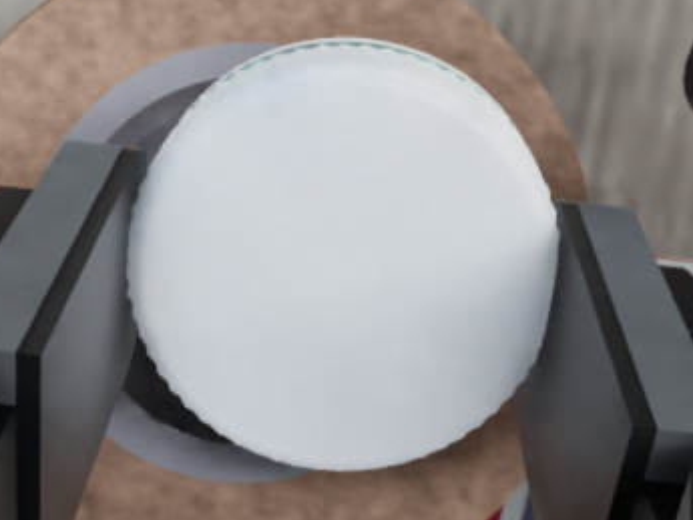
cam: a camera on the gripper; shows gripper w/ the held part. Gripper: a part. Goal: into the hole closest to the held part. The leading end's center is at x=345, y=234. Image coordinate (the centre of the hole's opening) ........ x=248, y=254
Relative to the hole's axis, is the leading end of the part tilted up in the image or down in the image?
up
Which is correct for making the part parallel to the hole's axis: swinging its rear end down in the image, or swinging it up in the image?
up
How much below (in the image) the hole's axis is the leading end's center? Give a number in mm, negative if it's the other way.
0
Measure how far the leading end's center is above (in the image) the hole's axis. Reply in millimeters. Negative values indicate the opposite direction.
0
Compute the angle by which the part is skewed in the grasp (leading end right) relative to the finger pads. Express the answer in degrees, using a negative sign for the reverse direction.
0
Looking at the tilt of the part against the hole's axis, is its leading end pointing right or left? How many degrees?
right, 1 degree
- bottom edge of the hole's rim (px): x=245, y=444
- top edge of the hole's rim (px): x=251, y=74
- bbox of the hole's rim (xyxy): [62, 76, 432, 442]
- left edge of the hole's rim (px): x=60, y=254
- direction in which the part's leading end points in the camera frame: [0.02, -0.30, 0.95]
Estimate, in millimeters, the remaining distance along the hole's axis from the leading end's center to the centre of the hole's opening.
Unclear from nearly end-on: probably 6 to 20 mm. A side view would settle it.
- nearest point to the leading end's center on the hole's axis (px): x=238, y=232
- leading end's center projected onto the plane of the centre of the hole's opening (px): x=345, y=256
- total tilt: 29 degrees
